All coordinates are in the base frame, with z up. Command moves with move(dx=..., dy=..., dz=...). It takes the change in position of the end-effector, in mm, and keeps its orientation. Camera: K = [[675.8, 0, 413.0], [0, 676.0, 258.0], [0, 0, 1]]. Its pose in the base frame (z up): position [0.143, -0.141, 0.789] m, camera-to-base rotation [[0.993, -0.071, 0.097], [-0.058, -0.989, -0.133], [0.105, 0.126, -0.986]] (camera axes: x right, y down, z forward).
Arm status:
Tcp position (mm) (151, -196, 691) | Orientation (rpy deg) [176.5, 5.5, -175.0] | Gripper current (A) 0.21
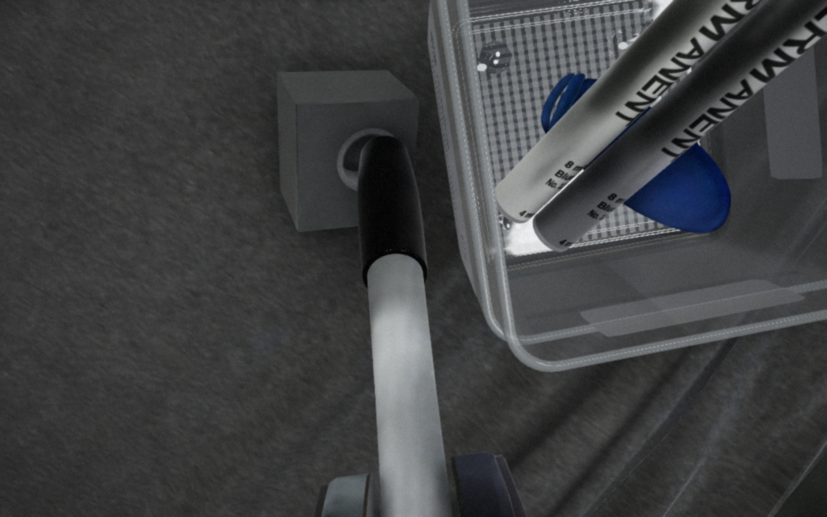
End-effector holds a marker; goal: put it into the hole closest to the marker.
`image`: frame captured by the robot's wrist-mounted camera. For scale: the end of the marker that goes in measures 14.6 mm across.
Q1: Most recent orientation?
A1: [176.5, 5.5, -175.0]
